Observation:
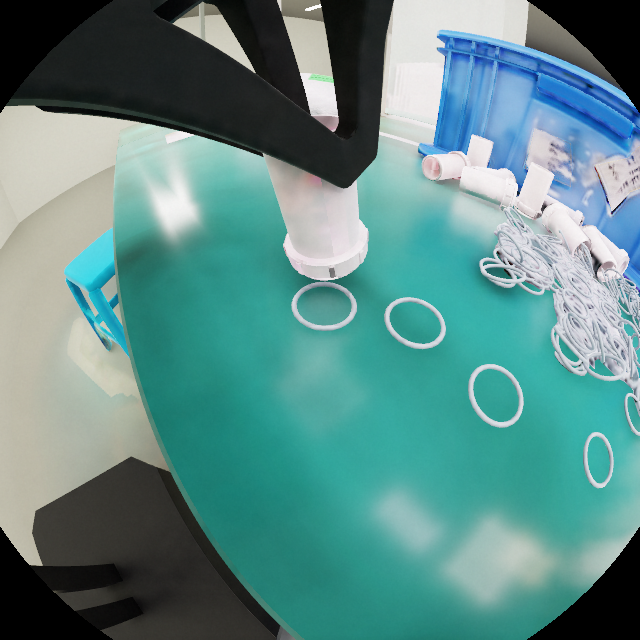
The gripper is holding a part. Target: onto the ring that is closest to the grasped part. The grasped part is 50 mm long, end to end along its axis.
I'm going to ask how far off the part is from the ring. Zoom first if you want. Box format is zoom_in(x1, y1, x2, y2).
zoom_in(240, 120, 480, 360)
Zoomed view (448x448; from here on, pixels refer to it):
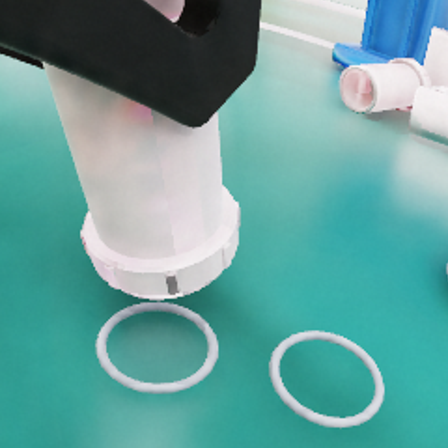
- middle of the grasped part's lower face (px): (165, 251)
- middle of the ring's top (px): (157, 341)
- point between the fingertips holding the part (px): (161, 74)
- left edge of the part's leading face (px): (102, 256)
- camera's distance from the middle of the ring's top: 9.6 cm
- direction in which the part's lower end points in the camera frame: [0.15, 0.51, 0.85]
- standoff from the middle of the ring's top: 10.5 mm
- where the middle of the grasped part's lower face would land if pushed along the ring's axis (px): (163, 290)
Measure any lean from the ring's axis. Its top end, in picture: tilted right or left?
left
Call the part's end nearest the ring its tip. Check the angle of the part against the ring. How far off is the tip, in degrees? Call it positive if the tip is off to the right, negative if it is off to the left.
+9°
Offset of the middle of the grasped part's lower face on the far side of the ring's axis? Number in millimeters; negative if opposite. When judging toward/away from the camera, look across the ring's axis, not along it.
+15.7
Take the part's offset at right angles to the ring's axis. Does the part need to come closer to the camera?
Yes.
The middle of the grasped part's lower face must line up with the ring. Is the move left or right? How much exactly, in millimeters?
left, 0.7 mm
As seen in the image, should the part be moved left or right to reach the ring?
Left
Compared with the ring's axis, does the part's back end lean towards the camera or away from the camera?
towards
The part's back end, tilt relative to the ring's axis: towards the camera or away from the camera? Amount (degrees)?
towards, 9 degrees
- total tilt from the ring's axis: 13 degrees
